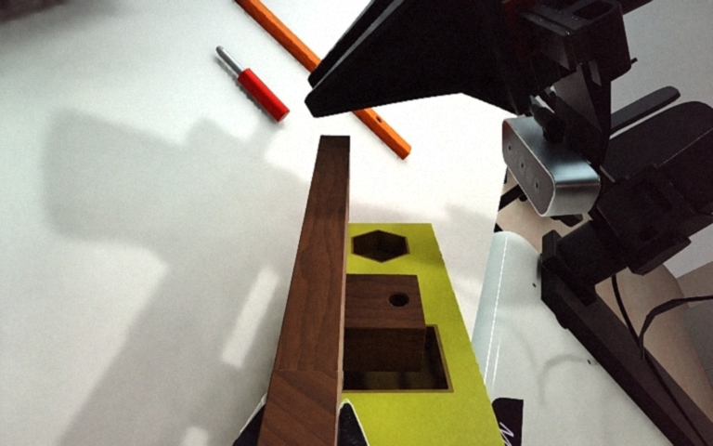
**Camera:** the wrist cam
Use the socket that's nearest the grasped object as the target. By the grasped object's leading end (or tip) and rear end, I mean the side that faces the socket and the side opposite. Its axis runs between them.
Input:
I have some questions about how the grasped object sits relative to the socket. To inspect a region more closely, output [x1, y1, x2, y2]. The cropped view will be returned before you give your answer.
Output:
[180, 180, 440, 440]
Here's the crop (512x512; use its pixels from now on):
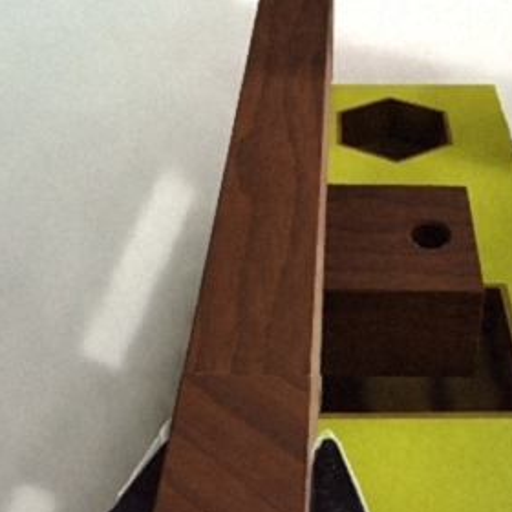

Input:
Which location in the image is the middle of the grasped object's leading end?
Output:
x=378, y=316

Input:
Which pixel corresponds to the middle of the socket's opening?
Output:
x=417, y=345

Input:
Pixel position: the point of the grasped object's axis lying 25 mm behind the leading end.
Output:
x=383, y=210

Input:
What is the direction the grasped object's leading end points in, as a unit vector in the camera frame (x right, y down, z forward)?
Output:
[-0.02, 0.86, 0.52]

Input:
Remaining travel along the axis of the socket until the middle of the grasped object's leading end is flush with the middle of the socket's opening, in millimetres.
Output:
3.0 mm

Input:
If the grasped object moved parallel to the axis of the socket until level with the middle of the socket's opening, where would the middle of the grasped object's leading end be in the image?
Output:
x=378, y=329

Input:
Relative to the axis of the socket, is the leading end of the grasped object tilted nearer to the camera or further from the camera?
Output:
further

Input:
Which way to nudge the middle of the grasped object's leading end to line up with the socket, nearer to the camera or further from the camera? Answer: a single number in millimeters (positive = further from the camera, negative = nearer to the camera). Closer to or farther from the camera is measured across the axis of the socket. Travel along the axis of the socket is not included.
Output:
-3.4

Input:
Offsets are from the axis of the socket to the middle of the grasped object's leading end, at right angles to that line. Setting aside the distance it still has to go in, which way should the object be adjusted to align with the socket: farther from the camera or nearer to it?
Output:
Nearer

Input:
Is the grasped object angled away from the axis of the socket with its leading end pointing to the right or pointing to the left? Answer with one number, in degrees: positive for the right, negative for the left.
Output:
-1
